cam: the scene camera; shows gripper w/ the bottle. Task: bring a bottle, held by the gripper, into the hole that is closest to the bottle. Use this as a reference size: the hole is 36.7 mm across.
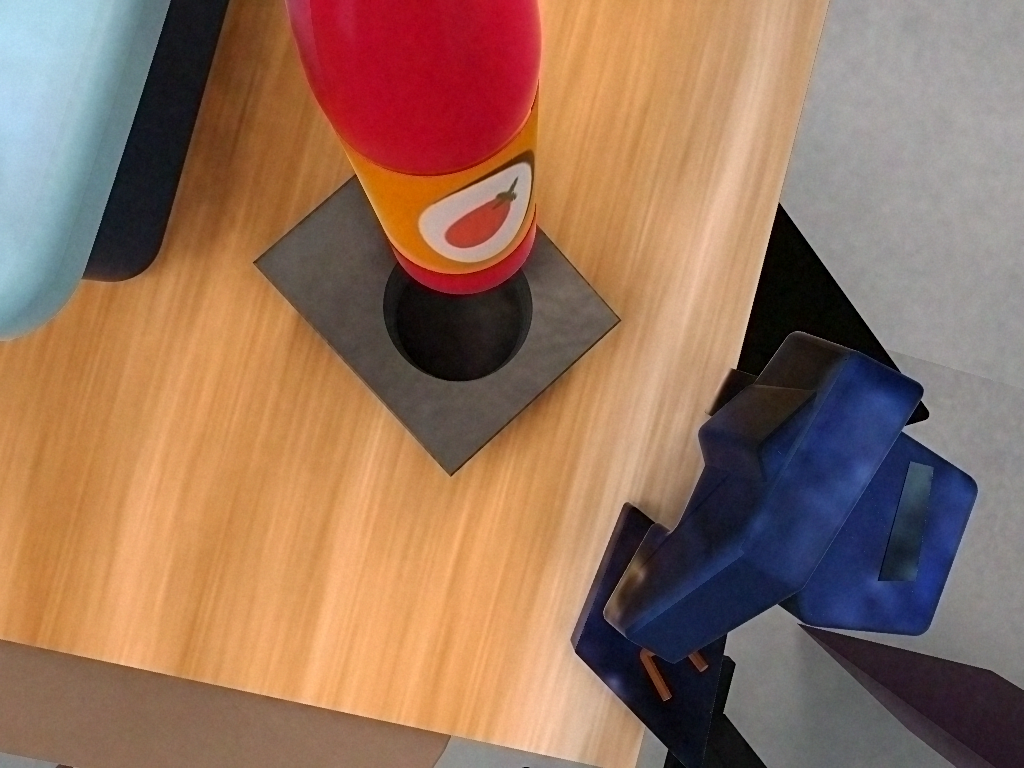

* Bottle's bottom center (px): (463, 228)
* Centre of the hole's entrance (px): (458, 306)
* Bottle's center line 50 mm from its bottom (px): (427, 63)
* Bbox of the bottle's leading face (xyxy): [392, 164, 535, 296]
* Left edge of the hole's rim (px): (383, 306)
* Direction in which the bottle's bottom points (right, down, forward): [0.02, 0.22, 0.98]
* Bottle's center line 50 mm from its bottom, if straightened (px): (464, 139)
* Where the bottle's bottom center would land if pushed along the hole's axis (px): (463, 240)
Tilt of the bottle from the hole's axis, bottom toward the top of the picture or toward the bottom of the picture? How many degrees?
Down, 13.1 degrees
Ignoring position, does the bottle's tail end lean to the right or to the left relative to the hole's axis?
Left
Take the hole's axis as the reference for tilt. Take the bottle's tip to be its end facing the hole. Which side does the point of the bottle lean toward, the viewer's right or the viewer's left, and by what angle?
The viewer's right, 6.1°
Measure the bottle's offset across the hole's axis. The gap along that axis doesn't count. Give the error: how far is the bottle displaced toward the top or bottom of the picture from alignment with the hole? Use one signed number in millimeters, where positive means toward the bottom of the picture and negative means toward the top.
-16 mm
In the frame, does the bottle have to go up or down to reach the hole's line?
It has to go down in the frame.
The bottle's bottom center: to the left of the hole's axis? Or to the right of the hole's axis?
Right
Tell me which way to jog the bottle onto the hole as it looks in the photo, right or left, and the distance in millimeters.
Left, 1 millimeter
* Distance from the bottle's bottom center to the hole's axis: 16 mm
